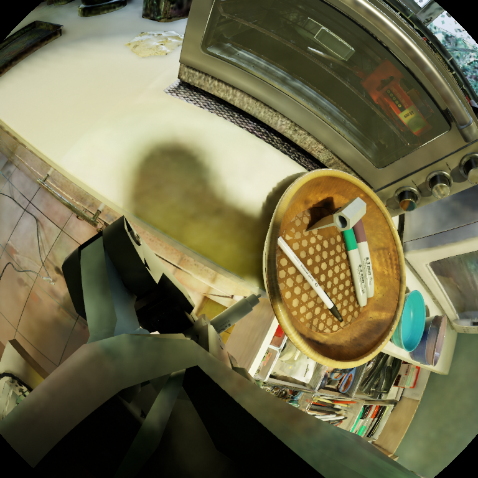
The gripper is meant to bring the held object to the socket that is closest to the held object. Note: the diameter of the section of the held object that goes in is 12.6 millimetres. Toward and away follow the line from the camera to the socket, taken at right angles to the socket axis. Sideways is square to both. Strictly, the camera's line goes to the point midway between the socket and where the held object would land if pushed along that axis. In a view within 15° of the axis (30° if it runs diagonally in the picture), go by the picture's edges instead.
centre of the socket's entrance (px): (341,221)
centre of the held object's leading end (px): (260,294)
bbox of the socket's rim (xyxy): [335, 215, 347, 227]
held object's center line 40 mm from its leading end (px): (217,324)
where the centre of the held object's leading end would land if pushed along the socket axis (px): (344,223)
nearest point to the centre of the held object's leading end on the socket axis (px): (257,291)
